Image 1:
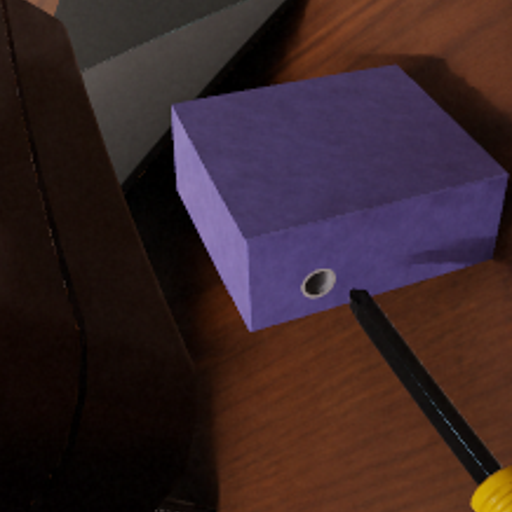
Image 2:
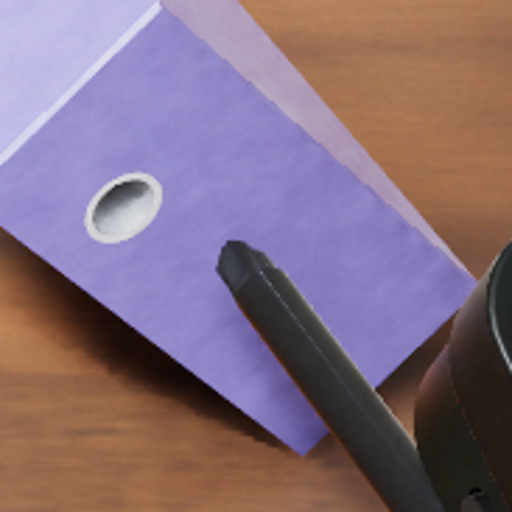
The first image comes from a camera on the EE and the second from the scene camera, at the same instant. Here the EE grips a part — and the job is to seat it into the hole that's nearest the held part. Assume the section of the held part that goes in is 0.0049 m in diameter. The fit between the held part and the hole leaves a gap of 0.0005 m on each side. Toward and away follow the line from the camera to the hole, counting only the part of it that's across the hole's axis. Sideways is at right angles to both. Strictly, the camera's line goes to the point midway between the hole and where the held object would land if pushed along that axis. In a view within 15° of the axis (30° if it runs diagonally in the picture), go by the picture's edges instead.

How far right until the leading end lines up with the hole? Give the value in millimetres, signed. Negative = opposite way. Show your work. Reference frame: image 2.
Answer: Leading end at (228,245), hole at (123,208)
Gap along the axis ≈ 8.7 mm
Pushed straight in, it lands at (179,183)
Its miss has a component of 58.6 px right
Scale that way ≈ 11.82 px/mm
Offset = 58.6 / 11.82 = 5.0 mm
Answer: -5.0
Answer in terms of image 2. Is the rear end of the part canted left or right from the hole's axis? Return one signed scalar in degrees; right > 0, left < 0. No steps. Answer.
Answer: -1
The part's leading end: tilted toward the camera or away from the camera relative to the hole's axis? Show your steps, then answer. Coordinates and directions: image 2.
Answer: If it were straight, the part would be seen about 49° from end-on
It's seen about 51° from end-on
Its rear end leans 51 - 49 = 2° away from the camera, so its leading end points toward the camera
Answer: Toward
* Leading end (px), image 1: (352,291)
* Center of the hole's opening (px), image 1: (318,283)
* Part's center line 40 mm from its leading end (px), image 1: (471,452)
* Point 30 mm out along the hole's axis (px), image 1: (392,392)
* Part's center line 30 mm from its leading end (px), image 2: (404,480)
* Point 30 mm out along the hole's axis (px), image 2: (295,428)
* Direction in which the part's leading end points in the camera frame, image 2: [-0.46, -0.65, 0.61]
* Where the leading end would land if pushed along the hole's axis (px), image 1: (332,262)
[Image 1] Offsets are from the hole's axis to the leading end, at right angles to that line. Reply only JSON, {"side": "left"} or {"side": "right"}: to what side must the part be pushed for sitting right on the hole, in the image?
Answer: {"side": "left"}
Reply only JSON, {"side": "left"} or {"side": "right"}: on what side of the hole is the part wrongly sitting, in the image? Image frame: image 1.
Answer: {"side": "right"}
